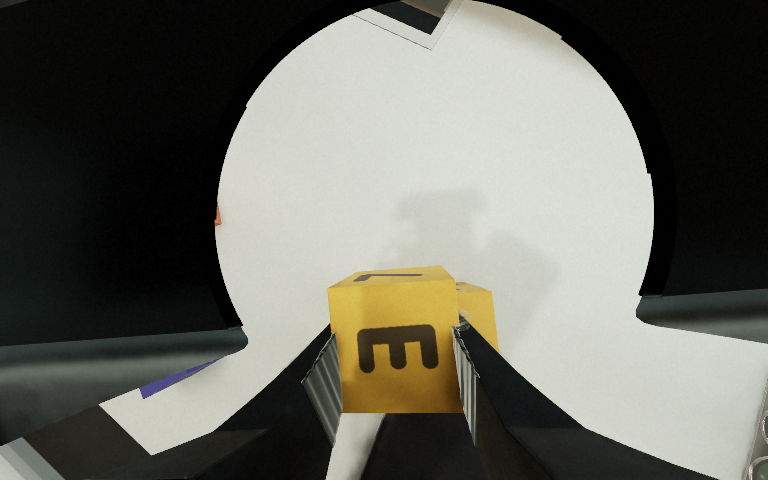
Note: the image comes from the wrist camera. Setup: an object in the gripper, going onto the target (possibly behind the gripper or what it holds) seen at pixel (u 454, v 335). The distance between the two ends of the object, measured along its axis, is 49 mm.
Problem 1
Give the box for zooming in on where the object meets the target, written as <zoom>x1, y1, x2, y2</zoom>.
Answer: <zoom>210, 130, 560, 480</zoom>
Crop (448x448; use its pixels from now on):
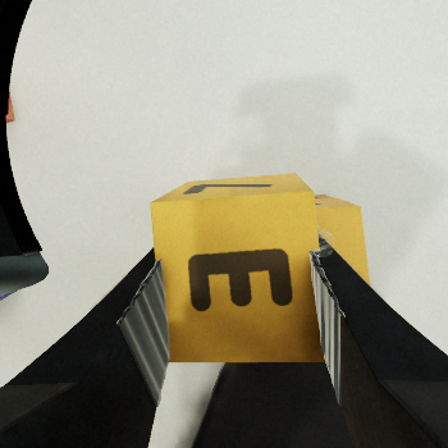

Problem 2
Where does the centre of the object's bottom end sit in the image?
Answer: (245, 231)

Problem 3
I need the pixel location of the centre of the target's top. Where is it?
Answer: (312, 262)

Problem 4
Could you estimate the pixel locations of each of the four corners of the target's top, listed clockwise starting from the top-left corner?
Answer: (254, 211), (361, 205), (375, 318), (263, 320)

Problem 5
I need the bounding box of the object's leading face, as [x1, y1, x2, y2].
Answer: [187, 172, 306, 288]

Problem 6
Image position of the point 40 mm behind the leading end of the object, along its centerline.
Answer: (239, 267)

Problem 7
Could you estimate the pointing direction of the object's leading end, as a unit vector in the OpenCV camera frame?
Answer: [0.13, 0.00, 0.99]

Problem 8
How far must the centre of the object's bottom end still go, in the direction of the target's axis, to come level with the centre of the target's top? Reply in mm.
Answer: 10.2 mm

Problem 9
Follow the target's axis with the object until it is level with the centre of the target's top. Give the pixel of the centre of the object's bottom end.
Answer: (247, 227)

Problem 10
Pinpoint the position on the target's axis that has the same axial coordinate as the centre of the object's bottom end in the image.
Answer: (315, 269)

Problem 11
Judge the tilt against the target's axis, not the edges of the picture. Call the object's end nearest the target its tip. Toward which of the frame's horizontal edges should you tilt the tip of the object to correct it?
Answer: Toward the bottom edge

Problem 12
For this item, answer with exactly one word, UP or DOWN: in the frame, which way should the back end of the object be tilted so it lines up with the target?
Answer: UP

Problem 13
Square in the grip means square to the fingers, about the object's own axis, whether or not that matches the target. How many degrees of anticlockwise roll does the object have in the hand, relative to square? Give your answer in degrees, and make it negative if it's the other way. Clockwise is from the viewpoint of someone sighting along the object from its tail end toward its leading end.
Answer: -1

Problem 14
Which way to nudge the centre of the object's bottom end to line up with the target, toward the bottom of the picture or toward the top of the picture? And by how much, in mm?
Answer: down, 15.3 mm

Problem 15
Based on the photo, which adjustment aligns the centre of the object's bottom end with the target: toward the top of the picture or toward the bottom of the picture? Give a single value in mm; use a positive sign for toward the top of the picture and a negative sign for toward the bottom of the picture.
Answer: -15.3

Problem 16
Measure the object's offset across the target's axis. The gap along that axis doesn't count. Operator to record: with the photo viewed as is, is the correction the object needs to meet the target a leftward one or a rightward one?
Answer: Rightward

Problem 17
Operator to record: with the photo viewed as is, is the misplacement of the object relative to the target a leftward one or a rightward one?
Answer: Leftward
